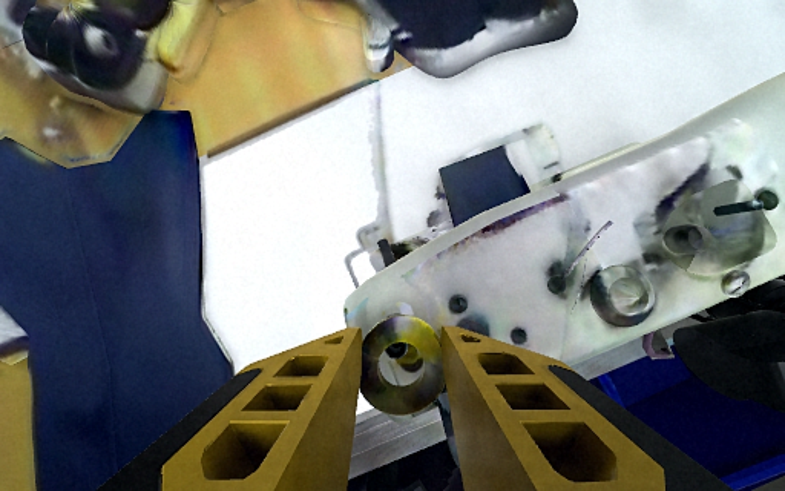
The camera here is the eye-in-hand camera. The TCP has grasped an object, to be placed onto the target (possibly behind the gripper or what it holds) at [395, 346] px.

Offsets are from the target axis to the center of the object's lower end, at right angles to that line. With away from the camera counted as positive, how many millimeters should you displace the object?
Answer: -2.5 mm
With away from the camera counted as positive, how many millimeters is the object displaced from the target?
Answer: 2.5 mm
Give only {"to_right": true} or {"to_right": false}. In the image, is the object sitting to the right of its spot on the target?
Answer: {"to_right": true}
